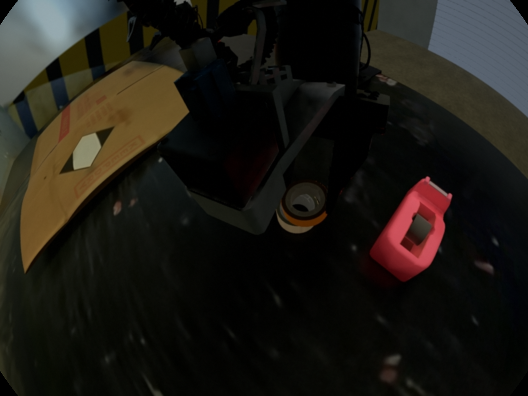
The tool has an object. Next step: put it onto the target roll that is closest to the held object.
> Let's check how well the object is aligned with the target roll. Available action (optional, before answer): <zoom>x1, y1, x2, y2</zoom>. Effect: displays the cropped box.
<zoom>270, 160, 370, 260</zoom>
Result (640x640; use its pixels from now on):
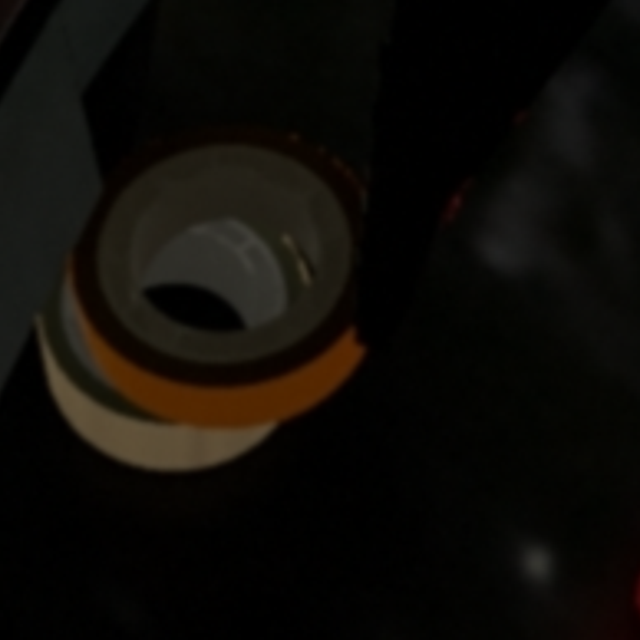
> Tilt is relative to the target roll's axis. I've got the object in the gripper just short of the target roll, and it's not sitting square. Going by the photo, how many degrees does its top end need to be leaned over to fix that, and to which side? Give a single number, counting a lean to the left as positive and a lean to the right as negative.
-5°
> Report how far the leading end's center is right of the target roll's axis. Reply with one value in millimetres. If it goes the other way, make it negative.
8.1
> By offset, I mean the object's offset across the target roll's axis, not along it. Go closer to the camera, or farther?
Farther.
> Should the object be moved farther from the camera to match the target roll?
Yes
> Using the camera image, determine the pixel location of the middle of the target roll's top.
x=174, y=300
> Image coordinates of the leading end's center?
x=228, y=294
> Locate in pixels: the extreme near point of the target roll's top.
x=169, y=428
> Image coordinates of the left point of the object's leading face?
x=80, y=298
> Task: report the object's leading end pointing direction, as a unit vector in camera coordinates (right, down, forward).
[0.22, 0.53, 0.82]
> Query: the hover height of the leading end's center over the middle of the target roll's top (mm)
12.9 mm
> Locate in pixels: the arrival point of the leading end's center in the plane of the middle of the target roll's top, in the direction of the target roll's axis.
x=226, y=335
